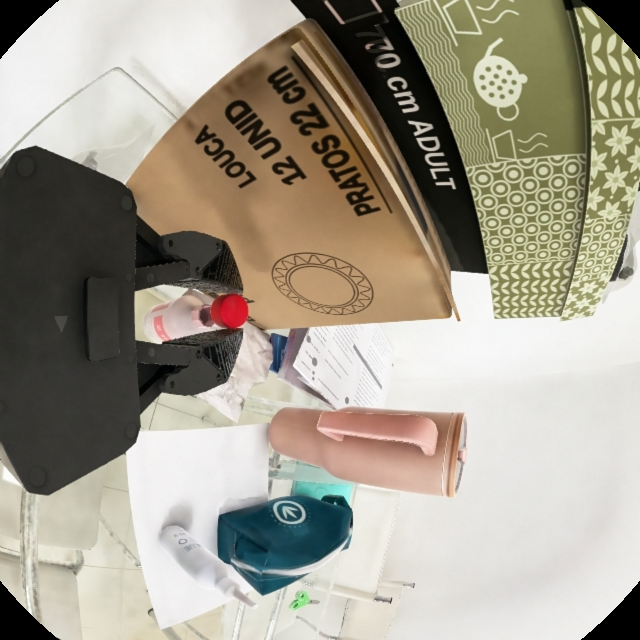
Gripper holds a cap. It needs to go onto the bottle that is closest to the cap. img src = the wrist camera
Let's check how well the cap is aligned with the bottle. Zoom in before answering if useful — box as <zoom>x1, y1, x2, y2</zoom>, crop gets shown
<zoom>170, 260, 270, 360</zoom>
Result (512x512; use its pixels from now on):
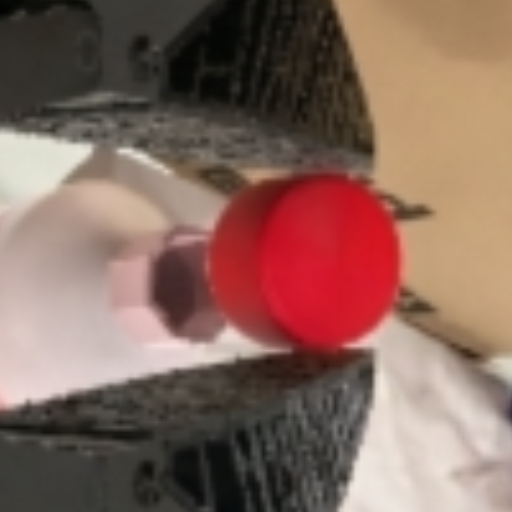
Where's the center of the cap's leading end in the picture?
(278,263)
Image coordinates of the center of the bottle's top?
(195,283)
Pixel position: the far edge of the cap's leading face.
(348,251)
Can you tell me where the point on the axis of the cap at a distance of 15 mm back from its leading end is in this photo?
(334,260)
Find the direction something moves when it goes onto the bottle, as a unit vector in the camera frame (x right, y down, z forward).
[-0.81, 0.08, 0.57]
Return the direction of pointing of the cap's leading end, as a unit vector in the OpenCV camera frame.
[-0.76, 0.00, 0.65]
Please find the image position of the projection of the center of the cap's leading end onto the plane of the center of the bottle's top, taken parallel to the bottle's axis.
(181,281)
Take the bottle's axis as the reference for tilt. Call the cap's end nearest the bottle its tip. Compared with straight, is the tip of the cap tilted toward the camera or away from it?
The tip is tilted 6° away from the camera.
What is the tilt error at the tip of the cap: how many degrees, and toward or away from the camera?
6° away from the camera
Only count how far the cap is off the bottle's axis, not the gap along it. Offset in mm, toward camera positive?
2.4 mm
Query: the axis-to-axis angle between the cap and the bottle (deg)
7°
